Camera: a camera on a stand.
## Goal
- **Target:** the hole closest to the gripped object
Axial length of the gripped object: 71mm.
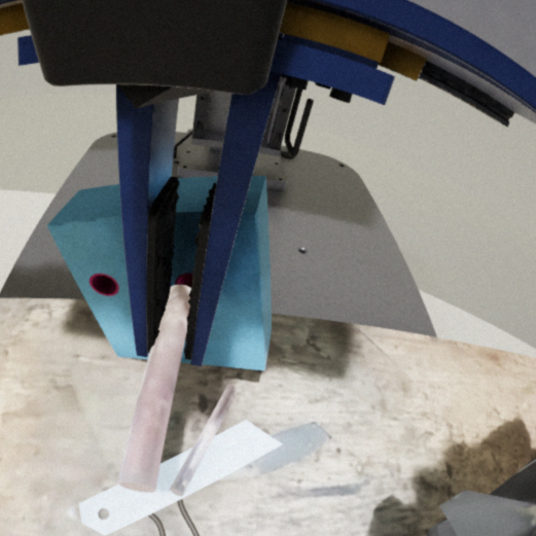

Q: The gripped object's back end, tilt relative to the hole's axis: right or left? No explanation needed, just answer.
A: Right
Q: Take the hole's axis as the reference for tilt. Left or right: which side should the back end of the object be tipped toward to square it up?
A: Left
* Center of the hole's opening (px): (192, 285)
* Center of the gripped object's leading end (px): (181, 293)
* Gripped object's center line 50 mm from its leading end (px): (150, 417)
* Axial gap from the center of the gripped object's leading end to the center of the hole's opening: 0.0054 m
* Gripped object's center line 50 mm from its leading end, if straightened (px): (136, 415)
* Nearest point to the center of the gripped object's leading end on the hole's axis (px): (189, 295)
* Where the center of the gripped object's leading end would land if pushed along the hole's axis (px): (185, 283)
